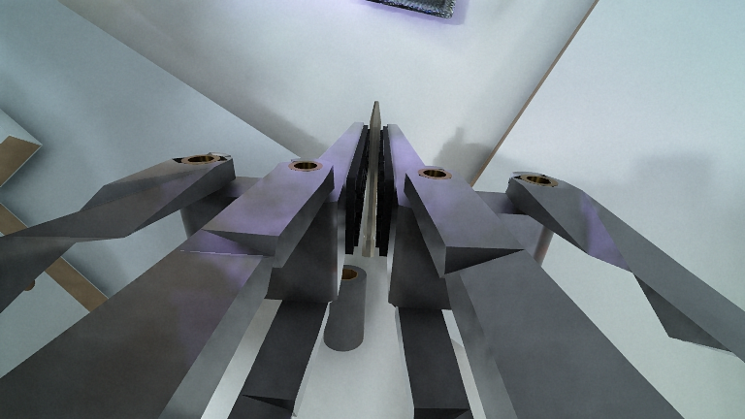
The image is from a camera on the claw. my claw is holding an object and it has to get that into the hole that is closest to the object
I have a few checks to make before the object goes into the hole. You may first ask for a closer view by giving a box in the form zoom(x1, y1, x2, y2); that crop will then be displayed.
zoom(310, 190, 430, 310)
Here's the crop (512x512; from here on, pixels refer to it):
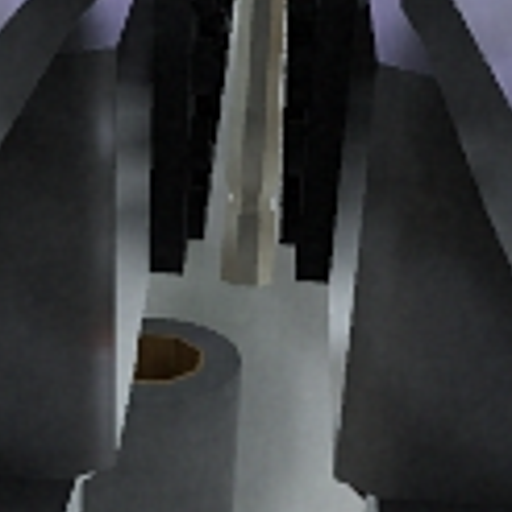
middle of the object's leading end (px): (246, 277)
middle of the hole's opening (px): (151, 357)
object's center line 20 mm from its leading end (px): (256, 110)
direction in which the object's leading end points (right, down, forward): [-0.06, 0.98, 0.18]
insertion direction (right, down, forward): [-0.05, 0.97, 0.26]
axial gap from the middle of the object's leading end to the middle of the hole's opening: 11.9 mm
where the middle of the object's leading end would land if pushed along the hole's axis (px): (241, 369)
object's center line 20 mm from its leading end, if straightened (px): (255, 114)
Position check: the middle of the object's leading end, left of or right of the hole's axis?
right
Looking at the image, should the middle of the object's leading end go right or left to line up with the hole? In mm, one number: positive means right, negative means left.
-10.8
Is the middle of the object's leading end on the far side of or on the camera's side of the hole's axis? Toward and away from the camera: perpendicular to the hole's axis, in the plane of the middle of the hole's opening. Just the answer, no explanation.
camera's side
